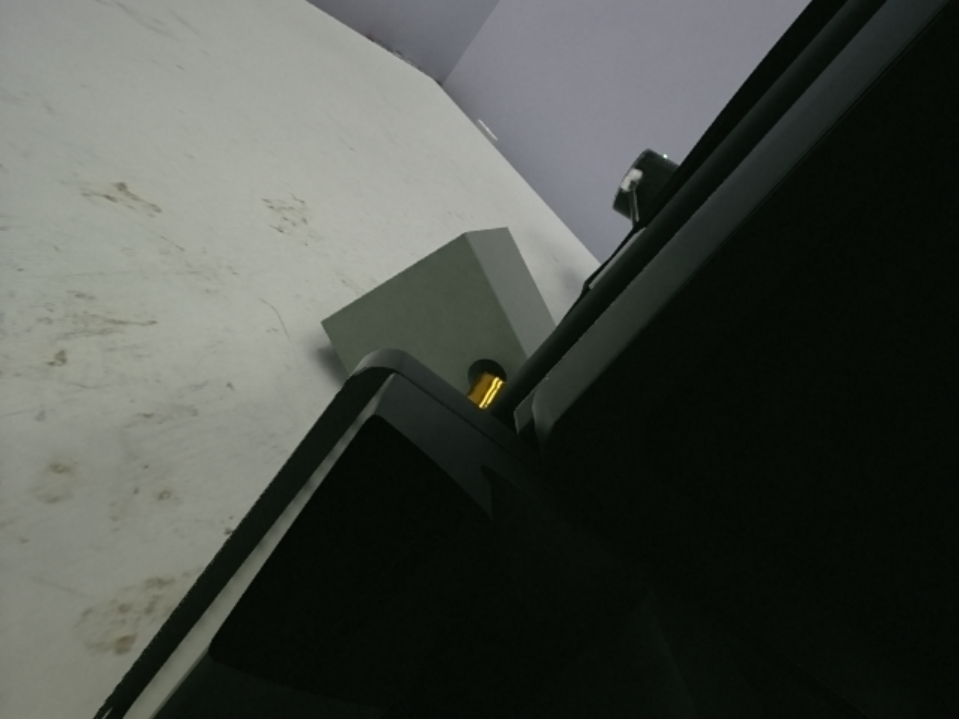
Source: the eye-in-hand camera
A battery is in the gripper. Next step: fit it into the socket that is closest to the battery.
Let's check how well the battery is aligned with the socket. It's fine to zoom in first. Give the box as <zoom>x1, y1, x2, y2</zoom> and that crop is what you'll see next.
<zoom>440, 320, 590, 470</zoom>
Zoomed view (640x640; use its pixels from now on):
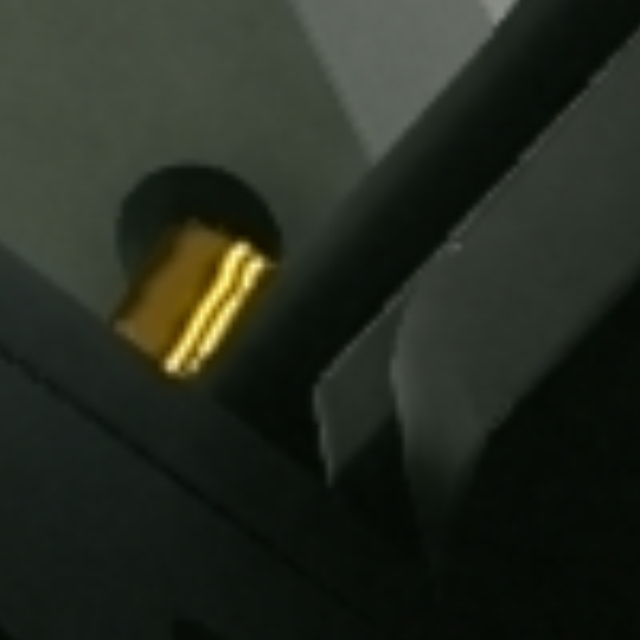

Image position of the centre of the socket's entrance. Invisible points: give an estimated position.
[199, 250]

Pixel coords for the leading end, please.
[228, 265]

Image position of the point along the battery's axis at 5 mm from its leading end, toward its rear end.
[194, 322]

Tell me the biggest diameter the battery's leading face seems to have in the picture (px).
147 px

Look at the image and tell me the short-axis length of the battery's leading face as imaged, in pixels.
64 px

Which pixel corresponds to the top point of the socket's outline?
[199, 163]

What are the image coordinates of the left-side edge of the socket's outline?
[115, 238]

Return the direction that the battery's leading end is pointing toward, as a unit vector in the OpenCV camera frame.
[0.47, -0.75, 0.46]

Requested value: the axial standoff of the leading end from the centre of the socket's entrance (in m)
0.003 m

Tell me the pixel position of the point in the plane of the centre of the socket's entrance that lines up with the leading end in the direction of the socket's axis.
[241, 252]

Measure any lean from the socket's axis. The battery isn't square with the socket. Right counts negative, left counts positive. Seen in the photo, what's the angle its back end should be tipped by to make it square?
-11°

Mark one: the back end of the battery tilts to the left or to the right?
left

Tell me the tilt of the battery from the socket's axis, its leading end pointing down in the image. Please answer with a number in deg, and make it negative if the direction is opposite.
-35

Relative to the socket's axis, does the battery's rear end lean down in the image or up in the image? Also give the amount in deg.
Down, 35 degrees
